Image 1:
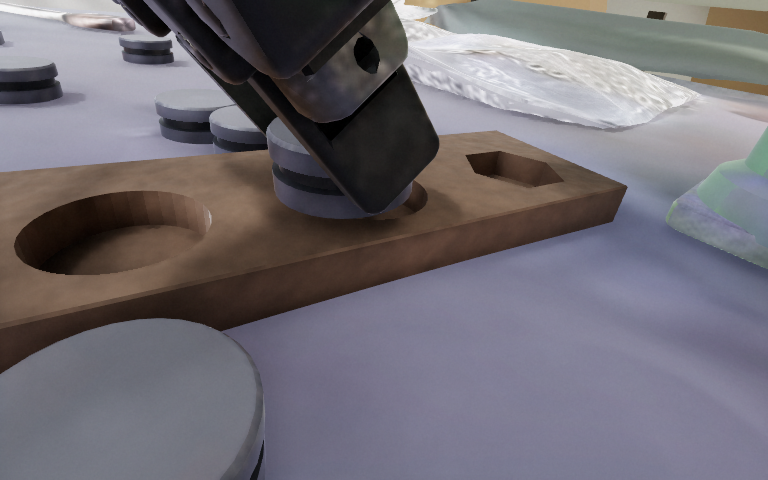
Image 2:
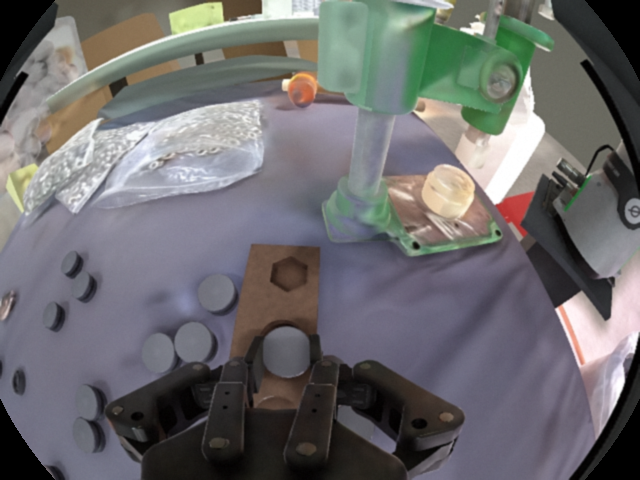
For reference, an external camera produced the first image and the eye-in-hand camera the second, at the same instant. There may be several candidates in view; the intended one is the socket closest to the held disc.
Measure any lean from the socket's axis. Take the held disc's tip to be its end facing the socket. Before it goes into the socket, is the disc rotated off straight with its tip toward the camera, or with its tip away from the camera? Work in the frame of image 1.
It's rotated with its tip away from the camera.
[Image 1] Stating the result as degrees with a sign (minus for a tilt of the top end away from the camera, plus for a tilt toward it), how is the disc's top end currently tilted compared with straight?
+2°
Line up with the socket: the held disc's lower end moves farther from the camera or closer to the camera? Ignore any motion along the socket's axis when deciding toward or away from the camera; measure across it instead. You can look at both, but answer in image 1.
farther
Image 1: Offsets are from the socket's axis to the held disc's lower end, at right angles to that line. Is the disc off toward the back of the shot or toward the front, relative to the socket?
Toward the front
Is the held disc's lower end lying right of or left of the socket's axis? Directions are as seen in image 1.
left
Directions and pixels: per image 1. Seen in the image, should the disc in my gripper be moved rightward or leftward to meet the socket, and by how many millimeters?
Rightward, 5.5 mm
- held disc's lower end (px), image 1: [344, 188]
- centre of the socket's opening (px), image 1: [365, 189]
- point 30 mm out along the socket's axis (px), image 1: [375, 74]
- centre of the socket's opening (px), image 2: [281, 341]
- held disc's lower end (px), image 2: [288, 354]
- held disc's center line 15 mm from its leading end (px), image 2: [286, 351]
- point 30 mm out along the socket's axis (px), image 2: [276, 330]
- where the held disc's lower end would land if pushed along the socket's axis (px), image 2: [289, 355]
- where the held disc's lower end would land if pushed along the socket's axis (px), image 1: [343, 204]
